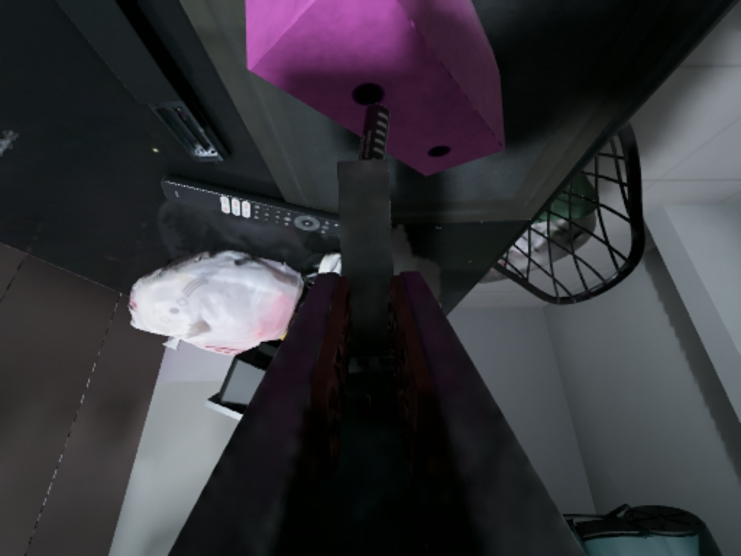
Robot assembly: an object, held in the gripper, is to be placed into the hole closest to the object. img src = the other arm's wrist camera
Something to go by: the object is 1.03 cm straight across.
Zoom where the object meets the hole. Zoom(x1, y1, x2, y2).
zoom(290, 10, 480, 200)
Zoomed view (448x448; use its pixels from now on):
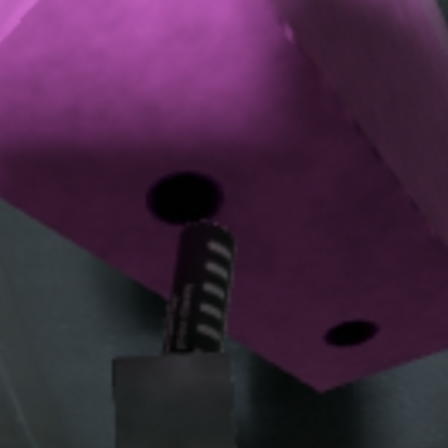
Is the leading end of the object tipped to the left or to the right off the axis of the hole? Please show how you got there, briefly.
Leading end at (207, 240)
10 mm back along its center line: (199, 296)
If it were straight, that would be at (209, 297)
The difference has a component of 10.3 px to the left
At about 5.85 px/mm, that's 10.3 / 5.85 = 1.8 mm
Its back end leans asin(1.8 / 10) = 10° that way, so its leading end points to the right
Answer: right
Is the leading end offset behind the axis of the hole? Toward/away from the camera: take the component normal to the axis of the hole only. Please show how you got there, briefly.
Leading end at (207, 240), hole at (185, 200)
Gap along the axis ≈ 14.2 mm
Pushed straight in, it lands at (203, 160)
Its miss has a component of 38.5 px toward the viewer
Scale that way ≈ 4.07 px/mm
Offset = 38.5 / 4.07 = 9.5 mm
Answer: no
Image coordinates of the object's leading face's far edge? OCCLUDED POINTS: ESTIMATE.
(207, 259)
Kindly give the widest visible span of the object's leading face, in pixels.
60
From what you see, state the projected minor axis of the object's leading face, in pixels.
39
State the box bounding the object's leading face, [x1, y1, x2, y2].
[177, 219, 236, 259]
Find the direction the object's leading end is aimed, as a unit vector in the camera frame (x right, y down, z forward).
[0.13, -0.99, 0.06]
